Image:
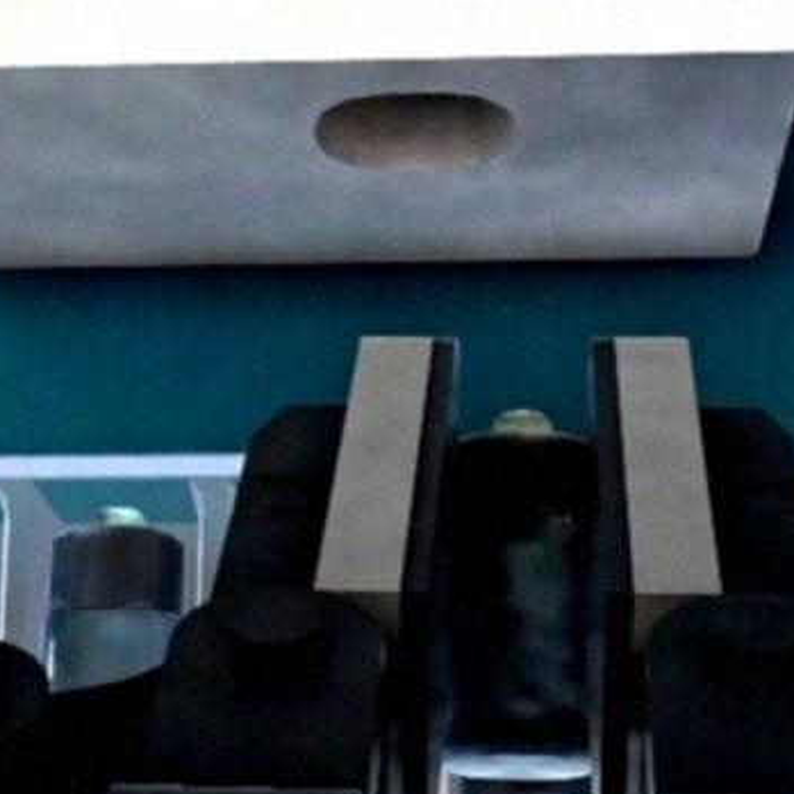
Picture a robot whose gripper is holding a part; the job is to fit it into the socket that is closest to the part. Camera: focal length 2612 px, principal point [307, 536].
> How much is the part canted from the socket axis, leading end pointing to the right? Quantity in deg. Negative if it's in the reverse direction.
1.2
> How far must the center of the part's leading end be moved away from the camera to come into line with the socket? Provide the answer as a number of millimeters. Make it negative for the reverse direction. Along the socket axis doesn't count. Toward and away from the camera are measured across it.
4
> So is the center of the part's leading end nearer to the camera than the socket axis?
yes
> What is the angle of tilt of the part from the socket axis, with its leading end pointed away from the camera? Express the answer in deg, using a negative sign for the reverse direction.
0.0
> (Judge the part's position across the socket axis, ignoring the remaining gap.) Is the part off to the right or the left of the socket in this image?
The right
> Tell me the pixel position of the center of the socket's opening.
[415, 132]
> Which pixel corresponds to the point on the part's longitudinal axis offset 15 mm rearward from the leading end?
[520, 613]
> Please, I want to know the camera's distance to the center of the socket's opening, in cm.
20.8 cm
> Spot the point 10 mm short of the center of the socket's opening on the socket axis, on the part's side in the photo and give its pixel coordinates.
[415, 250]
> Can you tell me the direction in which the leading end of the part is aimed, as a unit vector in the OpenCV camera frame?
[0.03, -0.96, 0.28]
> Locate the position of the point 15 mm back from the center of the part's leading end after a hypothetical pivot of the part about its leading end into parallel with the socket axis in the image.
[524, 612]
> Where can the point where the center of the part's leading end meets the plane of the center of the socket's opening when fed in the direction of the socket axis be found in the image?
[517, 107]
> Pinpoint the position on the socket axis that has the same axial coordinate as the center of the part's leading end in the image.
[416, 436]
